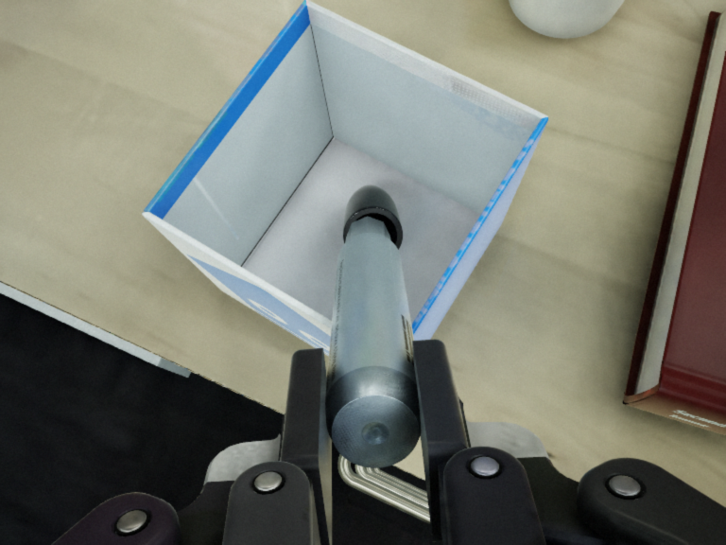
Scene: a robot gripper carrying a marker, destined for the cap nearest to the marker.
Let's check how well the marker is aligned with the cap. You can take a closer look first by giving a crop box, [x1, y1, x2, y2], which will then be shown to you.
[310, 170, 440, 300]
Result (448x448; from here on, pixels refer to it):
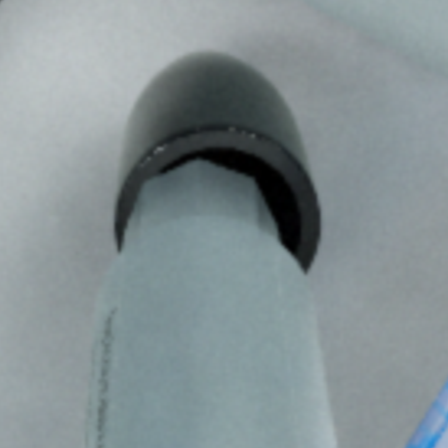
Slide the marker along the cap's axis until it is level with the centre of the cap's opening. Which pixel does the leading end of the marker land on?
(200, 230)
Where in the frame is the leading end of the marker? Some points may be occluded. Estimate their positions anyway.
(200, 232)
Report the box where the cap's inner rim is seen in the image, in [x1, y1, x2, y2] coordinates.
[135, 147, 301, 305]
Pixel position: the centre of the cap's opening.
(218, 227)
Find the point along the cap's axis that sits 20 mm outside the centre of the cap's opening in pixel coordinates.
(223, 291)
